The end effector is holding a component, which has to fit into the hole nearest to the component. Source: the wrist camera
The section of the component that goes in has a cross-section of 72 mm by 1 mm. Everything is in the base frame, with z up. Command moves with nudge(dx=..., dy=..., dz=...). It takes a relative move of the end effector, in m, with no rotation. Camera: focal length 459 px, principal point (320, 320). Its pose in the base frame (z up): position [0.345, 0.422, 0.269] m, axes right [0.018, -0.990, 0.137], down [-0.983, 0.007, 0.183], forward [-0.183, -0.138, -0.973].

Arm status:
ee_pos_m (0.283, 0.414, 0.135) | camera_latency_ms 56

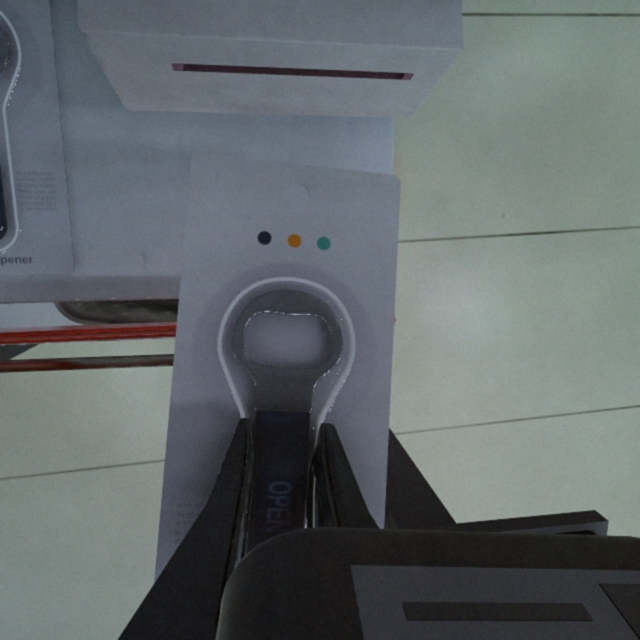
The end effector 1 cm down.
nudge(dx=0.000, dy=0.000, dz=-0.010)

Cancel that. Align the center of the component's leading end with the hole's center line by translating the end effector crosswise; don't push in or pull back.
nudge(dx=0.000, dy=0.000, dz=0.002)

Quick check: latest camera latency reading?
56 ms
